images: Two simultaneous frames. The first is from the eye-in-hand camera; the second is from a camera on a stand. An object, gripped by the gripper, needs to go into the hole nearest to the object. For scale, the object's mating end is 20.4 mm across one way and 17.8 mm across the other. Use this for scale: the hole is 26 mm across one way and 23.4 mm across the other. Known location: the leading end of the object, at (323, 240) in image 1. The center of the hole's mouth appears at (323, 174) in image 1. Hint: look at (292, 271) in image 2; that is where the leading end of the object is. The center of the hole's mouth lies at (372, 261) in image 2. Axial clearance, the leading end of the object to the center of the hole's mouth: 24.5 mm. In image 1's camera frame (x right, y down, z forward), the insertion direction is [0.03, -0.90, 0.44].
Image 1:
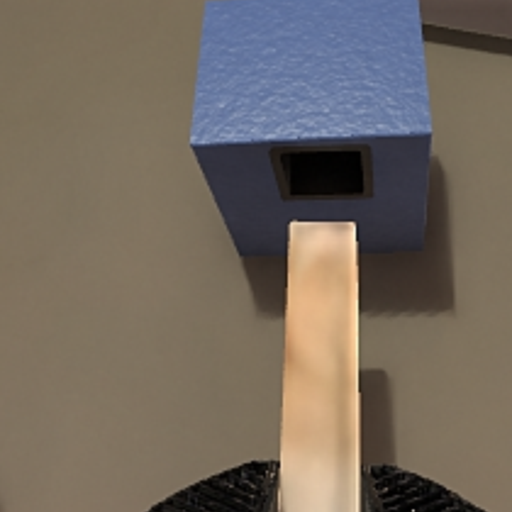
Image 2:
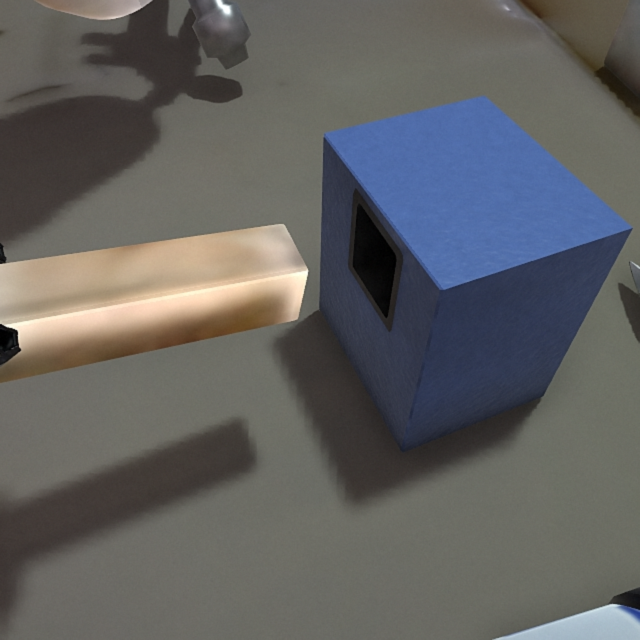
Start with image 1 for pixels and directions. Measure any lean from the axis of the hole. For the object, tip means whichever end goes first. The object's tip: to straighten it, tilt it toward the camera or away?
Toward, by 8°.
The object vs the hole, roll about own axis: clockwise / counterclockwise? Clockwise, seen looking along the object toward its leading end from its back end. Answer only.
Clockwise
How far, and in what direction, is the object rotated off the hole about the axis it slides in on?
3 degrees clockwise
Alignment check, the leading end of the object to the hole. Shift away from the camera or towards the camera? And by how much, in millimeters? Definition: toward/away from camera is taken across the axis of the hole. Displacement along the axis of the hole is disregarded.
Away, 6.1 mm
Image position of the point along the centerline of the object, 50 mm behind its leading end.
(320, 411)
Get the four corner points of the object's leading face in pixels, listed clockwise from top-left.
(289, 219), (355, 219), (355, 258), (294, 259)
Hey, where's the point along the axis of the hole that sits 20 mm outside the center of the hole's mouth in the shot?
(323, 234)
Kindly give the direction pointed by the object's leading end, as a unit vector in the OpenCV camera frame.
[0.05, -0.83, 0.56]
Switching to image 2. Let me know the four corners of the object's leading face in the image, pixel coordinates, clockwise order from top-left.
(284, 221), (310, 268), (299, 320), (276, 274)
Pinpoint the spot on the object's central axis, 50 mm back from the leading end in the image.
(94, 308)
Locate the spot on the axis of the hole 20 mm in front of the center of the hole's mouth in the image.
(307, 281)
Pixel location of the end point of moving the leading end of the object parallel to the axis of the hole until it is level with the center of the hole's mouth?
(375, 247)
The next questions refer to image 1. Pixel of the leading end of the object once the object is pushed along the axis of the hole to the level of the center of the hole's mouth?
(323, 163)
